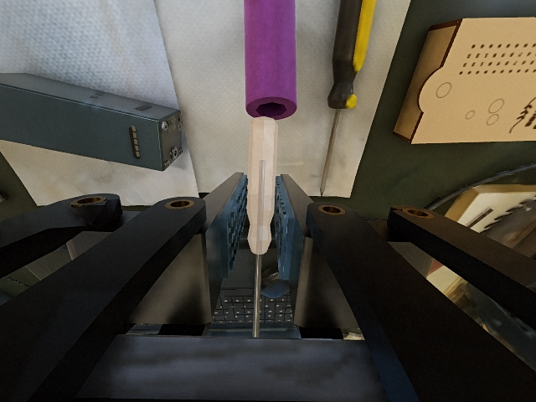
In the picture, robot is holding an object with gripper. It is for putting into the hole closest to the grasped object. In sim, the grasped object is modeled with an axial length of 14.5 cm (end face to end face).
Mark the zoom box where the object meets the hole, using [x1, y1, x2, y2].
[180, 70, 320, 210]
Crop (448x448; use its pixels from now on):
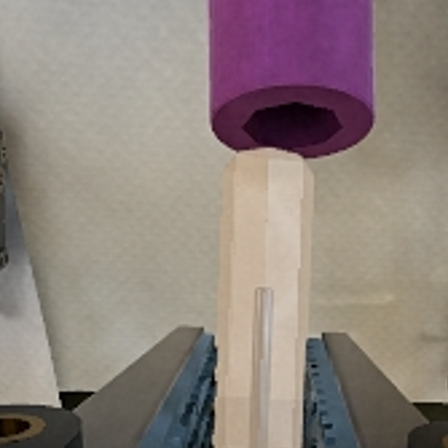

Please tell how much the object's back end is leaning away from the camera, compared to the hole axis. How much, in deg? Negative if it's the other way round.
-1

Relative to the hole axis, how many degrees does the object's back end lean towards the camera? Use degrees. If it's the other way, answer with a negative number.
+1

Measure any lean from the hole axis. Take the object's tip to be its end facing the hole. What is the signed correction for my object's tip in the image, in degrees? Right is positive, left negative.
-3°
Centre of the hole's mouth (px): (292,127)
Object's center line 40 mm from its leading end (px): (260,391)
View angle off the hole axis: 65°
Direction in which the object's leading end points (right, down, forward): [0.04, -1.00, 0.01]
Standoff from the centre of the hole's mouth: 7.5 mm
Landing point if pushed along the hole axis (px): (268,121)
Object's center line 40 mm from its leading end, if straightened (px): (273,391)
